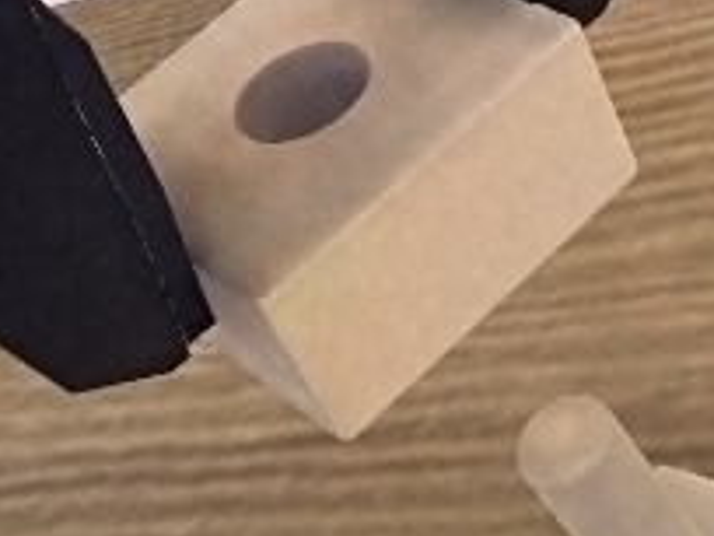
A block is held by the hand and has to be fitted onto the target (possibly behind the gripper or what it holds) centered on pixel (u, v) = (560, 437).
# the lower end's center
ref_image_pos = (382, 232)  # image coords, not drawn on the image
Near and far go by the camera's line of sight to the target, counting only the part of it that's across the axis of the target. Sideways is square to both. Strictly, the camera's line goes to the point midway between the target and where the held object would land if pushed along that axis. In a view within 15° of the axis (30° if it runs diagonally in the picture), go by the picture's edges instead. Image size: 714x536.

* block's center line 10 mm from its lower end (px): (330, 139)
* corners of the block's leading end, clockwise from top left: (135, 289), (409, 54), (647, 170), (347, 454)
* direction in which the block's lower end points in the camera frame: [0.33, 0.70, 0.63]
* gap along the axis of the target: 27.5 mm
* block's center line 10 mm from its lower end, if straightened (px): (315, 147)
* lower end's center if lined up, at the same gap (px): (406, 237)
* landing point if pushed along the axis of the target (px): (537, 430)
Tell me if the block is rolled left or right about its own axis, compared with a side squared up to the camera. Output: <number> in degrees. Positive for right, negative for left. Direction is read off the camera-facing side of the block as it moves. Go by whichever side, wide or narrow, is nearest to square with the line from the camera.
20
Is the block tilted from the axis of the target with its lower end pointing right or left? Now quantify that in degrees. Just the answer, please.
7° left
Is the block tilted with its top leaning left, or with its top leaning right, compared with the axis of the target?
right
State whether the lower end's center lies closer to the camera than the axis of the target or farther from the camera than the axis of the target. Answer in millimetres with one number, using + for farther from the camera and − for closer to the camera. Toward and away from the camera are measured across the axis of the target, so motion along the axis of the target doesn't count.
2.3
